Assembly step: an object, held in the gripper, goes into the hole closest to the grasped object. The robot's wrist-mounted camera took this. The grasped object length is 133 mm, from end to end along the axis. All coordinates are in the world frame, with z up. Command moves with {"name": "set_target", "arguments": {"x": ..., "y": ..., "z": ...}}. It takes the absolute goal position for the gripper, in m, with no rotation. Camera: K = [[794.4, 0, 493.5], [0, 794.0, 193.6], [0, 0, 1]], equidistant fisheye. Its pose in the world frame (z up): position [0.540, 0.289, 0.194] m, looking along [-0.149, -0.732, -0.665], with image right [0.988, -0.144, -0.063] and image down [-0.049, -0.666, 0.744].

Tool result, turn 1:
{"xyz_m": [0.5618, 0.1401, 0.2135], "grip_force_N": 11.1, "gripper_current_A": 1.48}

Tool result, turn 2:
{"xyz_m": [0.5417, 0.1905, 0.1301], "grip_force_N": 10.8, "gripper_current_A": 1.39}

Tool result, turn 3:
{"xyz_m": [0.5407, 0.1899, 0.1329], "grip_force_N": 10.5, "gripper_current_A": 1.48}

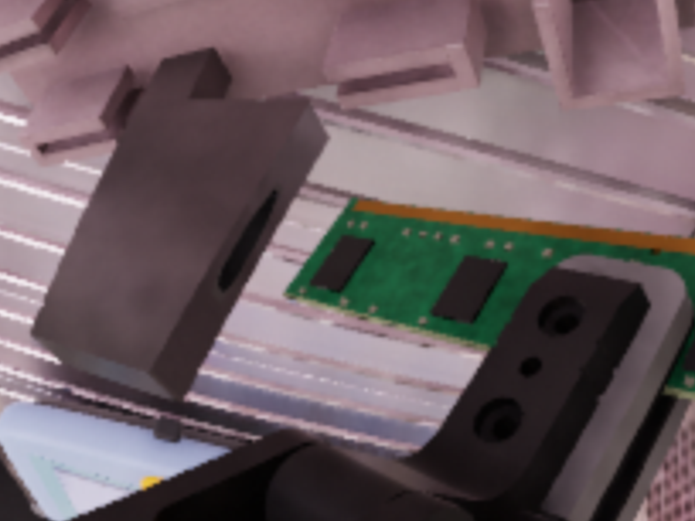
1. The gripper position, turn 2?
[0.5417, 0.1905, 0.1301]
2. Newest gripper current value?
1.48 A
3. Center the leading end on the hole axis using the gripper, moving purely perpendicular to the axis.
{"name": "set_target", "arguments": {"x": 0.5412, "y": 0.1880, "z": 0.1318}}
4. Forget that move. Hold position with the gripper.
{"name": "set_target", "arguments": {"x": 0.5407, "y": 0.1899, "z": 0.1329}}
